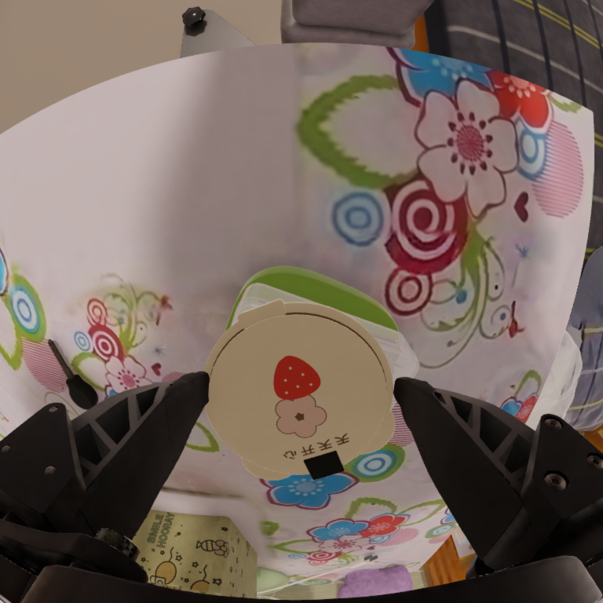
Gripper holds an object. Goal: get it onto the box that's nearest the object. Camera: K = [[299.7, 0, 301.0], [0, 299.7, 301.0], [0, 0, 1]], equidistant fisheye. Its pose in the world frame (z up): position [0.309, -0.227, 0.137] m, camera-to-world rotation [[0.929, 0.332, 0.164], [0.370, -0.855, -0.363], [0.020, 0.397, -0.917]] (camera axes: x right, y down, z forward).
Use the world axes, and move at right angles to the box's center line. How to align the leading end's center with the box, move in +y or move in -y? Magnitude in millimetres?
+y, 2.8 mm
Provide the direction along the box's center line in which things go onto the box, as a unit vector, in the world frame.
[0.00, 0.00, -1.00]
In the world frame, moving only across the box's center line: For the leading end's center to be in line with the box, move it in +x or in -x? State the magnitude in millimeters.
+x, 6.7 mm
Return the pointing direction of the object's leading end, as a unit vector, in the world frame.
[0.10, -0.23, -0.97]
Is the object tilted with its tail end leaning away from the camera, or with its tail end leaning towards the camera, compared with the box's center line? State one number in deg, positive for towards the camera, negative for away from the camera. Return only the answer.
+15
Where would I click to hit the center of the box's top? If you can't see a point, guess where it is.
(316, 383)
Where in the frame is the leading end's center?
(300, 401)
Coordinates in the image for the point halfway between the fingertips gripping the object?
(298, 396)
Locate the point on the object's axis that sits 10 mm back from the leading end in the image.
(301, 413)
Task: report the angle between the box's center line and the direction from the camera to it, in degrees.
39°
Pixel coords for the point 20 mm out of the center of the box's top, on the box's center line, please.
(319, 414)
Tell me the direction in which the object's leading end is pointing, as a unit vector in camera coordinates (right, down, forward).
[-0.01, -0.15, 0.99]
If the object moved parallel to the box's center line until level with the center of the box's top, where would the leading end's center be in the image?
(300, 383)
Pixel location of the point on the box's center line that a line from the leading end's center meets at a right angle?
(317, 401)
